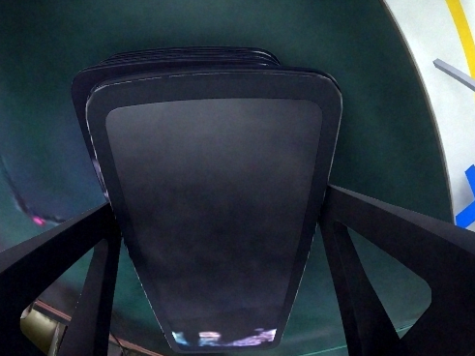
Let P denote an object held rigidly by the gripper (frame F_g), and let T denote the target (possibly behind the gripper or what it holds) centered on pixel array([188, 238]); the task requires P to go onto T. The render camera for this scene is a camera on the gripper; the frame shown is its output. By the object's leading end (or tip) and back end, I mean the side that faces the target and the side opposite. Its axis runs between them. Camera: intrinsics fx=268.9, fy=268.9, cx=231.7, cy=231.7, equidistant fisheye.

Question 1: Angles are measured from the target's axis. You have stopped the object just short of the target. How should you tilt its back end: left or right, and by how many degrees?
Left, 6°
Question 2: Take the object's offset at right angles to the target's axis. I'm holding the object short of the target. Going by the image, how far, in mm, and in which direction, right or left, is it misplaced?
17.6 mm, right
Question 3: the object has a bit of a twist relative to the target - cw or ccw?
ccw
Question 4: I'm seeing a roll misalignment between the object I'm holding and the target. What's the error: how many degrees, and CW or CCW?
2° CCW
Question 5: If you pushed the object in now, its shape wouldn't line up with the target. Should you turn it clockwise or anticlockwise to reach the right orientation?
Turn it clockwise.
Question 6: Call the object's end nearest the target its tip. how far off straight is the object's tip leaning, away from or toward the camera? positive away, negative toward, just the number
+8°
